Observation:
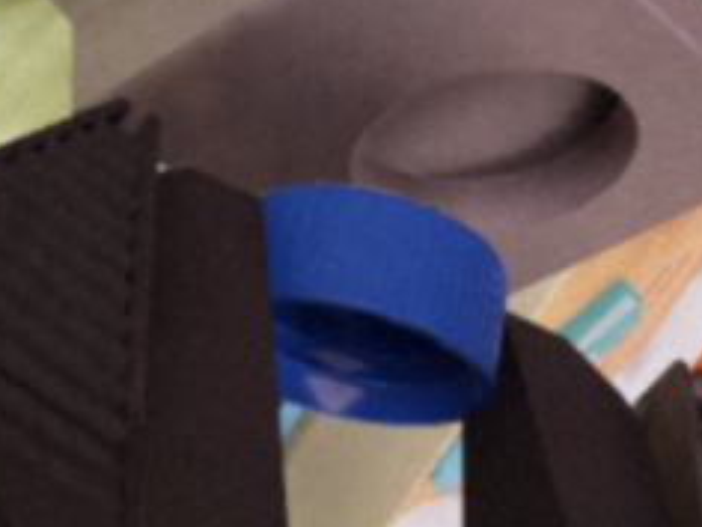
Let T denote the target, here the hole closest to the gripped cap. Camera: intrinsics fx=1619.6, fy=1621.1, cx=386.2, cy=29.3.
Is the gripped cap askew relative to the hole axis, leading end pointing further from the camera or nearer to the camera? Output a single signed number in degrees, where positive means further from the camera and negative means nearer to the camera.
-3.8
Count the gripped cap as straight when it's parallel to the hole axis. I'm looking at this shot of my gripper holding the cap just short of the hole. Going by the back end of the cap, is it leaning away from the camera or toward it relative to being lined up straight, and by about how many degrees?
Away from the camera, 3.8°
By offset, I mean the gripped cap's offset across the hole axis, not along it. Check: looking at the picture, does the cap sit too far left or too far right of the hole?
Too far left
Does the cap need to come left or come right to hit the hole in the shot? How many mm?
Right, 15 mm
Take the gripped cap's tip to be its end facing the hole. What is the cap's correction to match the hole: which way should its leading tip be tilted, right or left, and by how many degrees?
Left, 18.5 degrees
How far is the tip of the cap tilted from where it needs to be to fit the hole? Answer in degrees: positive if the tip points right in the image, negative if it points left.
+18.5°
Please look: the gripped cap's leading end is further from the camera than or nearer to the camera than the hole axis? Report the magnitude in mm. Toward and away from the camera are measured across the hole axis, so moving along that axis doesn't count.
Nearer, 4 mm
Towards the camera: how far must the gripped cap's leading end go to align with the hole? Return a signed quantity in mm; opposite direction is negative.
-4
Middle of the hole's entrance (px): (494, 157)
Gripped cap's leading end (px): (371, 247)
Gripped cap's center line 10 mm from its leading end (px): (351, 331)
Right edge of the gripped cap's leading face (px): (510, 268)
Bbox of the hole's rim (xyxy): [350, 67, 638, 235]
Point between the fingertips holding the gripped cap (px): (365, 275)
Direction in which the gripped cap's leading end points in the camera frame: [0.21, -0.82, 0.54]
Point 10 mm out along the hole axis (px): (508, 230)
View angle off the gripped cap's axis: 65.0 deg
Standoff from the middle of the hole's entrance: 12 mm
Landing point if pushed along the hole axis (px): (360, 159)
